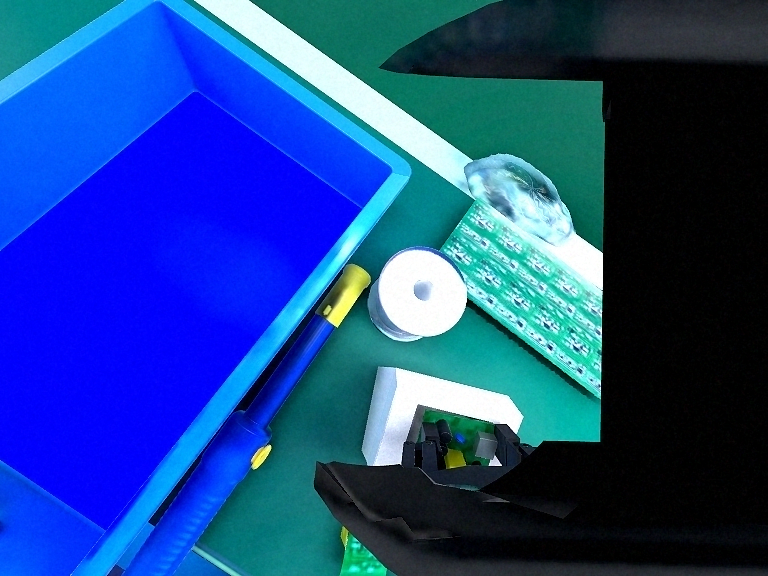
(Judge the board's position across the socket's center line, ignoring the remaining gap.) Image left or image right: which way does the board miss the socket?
Image right

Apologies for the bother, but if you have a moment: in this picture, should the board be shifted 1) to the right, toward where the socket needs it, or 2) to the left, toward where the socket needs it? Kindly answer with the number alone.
2

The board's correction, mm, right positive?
-4.6 mm

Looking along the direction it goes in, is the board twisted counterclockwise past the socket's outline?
Yes.

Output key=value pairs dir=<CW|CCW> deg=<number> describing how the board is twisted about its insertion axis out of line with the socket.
dir=CCW deg=3

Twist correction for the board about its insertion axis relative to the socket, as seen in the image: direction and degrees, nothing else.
clockwise 3°

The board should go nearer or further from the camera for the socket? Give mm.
Nearer, 1.9 mm.

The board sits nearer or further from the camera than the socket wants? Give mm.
Further, 1.9 mm.

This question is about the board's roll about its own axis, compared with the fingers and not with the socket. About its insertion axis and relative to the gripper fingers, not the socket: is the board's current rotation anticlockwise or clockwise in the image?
clockwise

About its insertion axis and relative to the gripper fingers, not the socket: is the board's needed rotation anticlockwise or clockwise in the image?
anticlockwise
